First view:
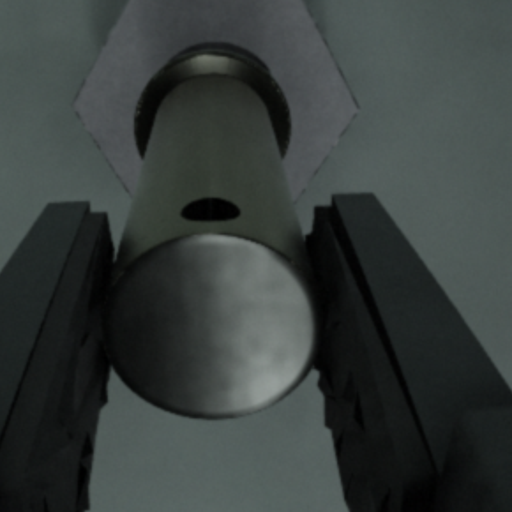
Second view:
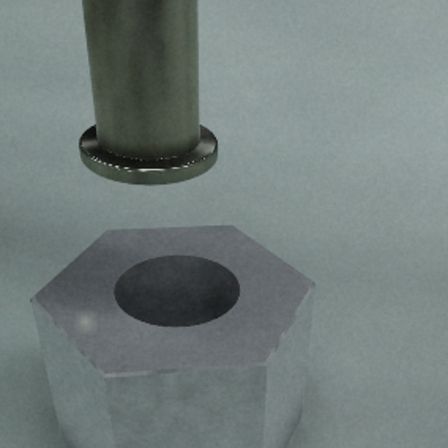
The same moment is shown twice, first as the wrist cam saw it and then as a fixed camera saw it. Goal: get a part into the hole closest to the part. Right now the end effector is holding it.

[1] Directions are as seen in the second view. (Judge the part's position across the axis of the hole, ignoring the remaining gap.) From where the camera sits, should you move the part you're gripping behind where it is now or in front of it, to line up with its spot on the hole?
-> In front
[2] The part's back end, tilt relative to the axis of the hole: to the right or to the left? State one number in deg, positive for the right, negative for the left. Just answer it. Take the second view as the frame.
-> 1
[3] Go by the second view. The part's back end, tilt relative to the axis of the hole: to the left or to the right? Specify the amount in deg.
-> Right, 1°
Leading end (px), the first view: [212, 124]
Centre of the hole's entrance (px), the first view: [215, 105]
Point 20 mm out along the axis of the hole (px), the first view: [214, 131]
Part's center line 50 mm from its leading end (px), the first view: [212, 257]
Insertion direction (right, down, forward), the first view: [0.03, -0.45, 0.89]
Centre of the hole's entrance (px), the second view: [177, 288]
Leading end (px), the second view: [150, 155]
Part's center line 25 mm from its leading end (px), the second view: [141, 17]
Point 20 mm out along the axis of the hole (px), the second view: [173, 208]
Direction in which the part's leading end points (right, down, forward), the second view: [-0.07, 0.75, 0.66]
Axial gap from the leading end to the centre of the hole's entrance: 30.6 mm
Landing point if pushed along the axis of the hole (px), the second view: [159, 285]
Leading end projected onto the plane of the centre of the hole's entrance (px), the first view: [214, 86]
